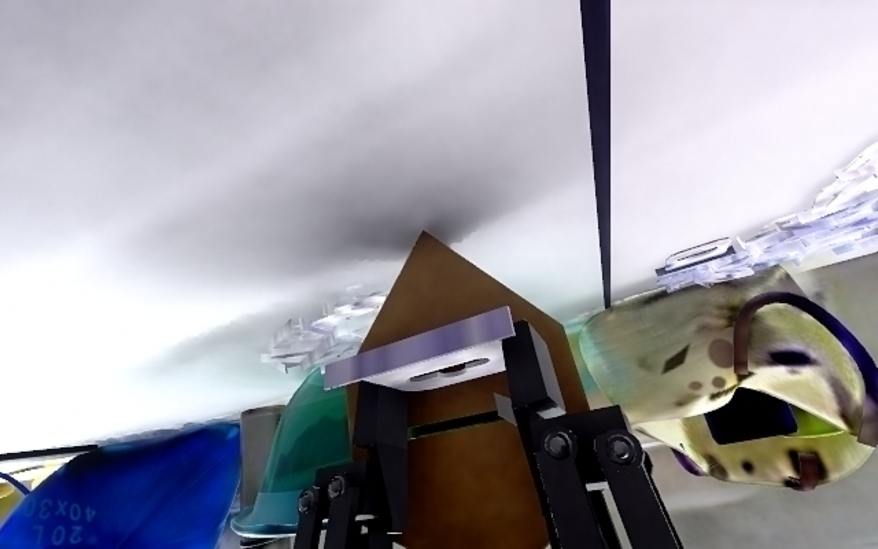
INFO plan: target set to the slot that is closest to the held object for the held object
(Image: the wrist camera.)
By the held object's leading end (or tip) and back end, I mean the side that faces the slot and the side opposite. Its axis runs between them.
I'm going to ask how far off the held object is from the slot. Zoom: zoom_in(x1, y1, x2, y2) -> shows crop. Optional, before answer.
zoom_in(300, 299, 550, 549)
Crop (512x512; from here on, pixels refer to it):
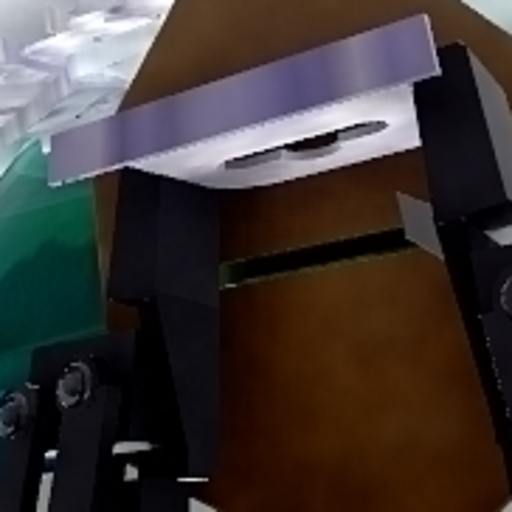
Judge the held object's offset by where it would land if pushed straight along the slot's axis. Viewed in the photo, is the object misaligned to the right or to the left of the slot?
Right
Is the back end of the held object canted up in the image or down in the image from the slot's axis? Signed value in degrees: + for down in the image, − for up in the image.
-8
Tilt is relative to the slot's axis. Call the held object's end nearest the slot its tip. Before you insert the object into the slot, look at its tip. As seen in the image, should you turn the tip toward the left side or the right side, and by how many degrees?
The left side, 15 degrees
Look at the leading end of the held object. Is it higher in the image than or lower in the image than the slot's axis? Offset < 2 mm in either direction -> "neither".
higher
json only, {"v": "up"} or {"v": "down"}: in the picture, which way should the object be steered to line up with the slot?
{"v": "down"}
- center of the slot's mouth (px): (330, 253)
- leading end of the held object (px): (343, 160)
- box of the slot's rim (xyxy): [210, 216, 459, 289]
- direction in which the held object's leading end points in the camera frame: [0.49, 0.40, 0.77]
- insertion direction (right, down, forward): [0.25, 0.31, 0.92]
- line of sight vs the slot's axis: 12°
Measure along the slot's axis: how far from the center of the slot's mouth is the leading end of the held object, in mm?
Unclear when looking along the axis: probably 13 to 27 mm. A look from the side would help.
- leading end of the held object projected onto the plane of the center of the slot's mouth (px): (361, 166)
